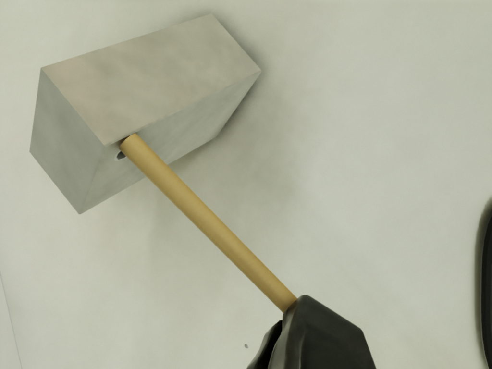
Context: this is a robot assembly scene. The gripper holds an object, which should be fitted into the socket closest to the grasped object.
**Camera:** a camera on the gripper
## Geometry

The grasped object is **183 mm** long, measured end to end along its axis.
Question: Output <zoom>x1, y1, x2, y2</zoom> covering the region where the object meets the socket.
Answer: <zoom>80, 110, 210, 240</zoom>
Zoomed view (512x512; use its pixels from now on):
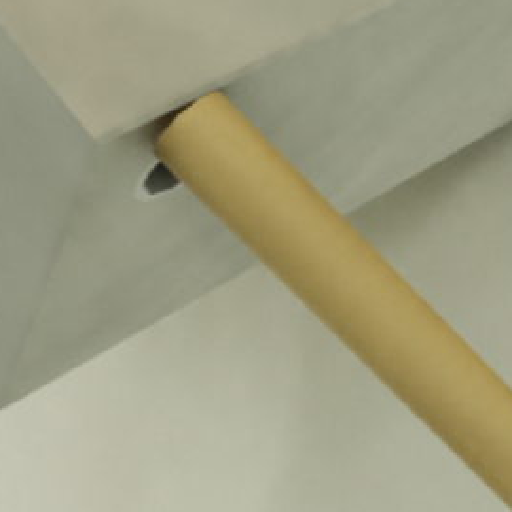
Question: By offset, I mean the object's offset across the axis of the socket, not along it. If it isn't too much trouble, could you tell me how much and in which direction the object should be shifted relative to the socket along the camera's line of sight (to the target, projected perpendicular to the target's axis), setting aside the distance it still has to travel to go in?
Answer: 8.0 mm away from the camera
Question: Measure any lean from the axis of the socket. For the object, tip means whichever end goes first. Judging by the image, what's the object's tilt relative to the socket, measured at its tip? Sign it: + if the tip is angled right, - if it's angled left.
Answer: -5°
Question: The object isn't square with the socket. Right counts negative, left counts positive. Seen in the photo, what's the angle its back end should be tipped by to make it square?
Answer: 5°
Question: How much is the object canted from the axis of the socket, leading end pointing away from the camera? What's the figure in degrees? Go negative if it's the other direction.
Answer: -4
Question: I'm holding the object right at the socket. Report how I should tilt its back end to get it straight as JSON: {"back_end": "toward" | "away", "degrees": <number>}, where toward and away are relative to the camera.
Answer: {"back_end": "toward", "degrees": 4}
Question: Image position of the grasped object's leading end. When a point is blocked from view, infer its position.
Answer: (187, 123)
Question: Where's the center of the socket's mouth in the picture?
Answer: (185, 161)
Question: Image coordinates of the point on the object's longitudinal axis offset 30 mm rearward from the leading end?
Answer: (481, 418)
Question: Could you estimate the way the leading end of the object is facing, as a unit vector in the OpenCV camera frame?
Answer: [-0.70, -0.71, 0.01]
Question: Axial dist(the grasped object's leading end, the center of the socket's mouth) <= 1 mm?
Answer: yes
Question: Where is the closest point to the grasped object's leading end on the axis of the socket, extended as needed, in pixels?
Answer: (189, 166)
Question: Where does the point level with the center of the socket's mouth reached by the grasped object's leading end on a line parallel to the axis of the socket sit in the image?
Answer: (183, 117)
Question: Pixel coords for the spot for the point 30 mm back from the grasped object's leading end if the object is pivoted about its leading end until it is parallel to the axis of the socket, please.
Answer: (450, 442)
